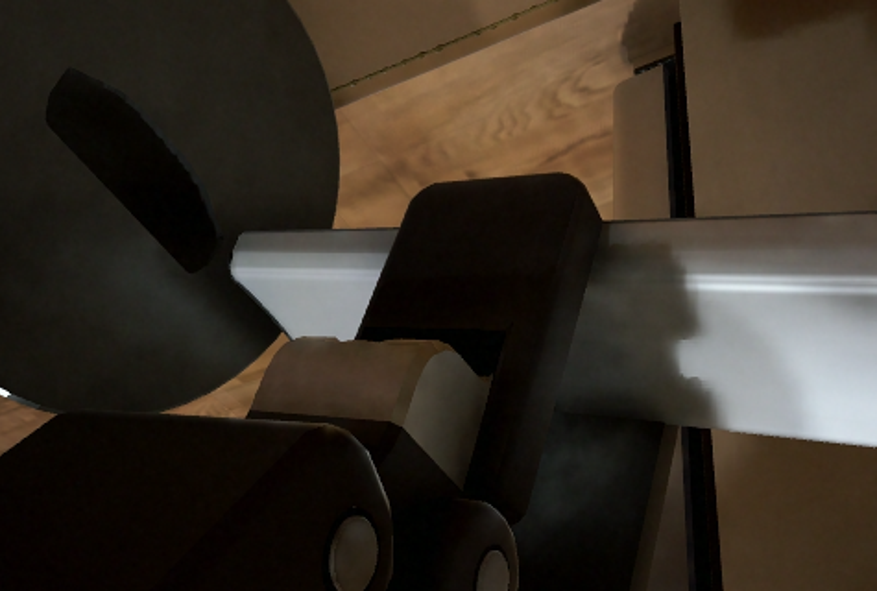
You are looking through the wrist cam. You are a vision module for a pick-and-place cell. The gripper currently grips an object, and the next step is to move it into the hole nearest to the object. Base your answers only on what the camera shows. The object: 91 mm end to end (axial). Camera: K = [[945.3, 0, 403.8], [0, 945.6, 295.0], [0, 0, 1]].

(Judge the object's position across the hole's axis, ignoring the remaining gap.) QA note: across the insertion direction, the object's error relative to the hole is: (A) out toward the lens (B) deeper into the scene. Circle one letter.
B
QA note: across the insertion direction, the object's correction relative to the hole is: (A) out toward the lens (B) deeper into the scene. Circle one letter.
A
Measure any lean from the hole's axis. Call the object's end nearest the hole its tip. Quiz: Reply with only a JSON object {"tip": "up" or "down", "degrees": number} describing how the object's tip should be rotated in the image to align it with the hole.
{"tip": "up", "degrees": 8}
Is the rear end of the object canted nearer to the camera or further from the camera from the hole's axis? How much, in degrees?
Further, 9 degrees
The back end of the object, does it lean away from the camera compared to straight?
Yes
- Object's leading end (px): (287,309)
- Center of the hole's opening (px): (145,170)
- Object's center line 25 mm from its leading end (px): (423,315)
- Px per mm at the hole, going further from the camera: 6.7
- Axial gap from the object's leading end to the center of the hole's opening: 5.7 mm
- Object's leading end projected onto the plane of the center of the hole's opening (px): (264,303)
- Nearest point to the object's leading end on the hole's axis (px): (167,172)
